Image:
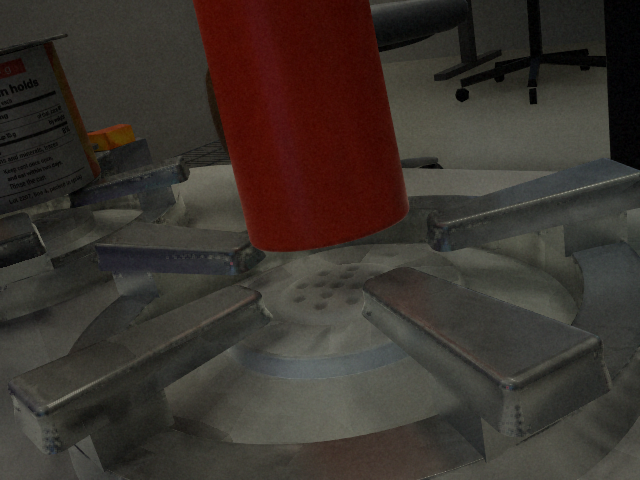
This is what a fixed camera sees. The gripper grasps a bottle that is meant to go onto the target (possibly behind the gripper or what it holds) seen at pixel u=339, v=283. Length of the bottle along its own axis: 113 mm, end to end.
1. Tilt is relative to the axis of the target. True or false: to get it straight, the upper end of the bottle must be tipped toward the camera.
True

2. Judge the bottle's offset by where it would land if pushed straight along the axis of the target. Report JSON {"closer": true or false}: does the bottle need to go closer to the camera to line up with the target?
{"closer": false}

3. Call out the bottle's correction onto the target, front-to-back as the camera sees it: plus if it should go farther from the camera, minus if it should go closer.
+3.0 mm
